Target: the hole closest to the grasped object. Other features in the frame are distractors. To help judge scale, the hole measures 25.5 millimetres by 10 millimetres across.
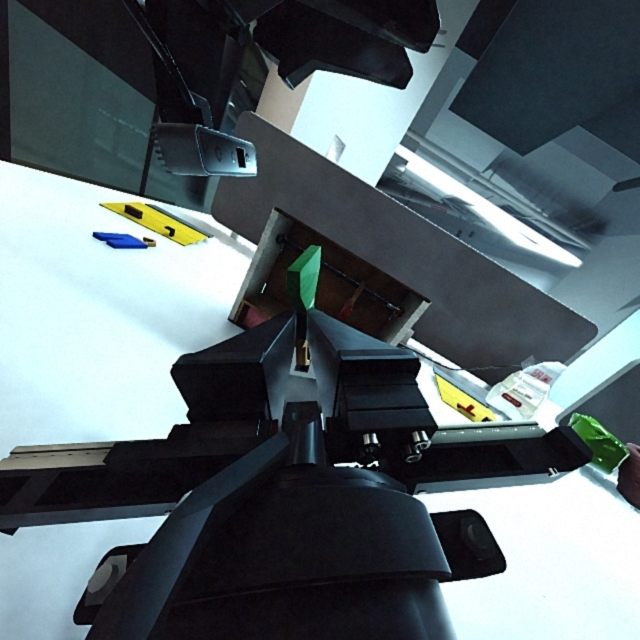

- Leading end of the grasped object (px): (305, 364)
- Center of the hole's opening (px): (305, 358)
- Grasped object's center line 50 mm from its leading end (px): (305, 310)
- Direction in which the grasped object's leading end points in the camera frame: [-0.05, 0.81, 0.58]
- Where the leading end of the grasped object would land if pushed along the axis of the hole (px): (305, 369)
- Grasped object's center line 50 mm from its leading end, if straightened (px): (305, 309)
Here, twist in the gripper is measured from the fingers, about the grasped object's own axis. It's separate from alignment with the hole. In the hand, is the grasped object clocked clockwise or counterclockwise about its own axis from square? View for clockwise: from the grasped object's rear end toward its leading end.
Clockwise
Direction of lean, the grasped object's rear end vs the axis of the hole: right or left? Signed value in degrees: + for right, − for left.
0.1
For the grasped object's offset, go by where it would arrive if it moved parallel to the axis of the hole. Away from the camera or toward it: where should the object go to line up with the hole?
Away from it
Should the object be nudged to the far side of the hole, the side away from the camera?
Yes
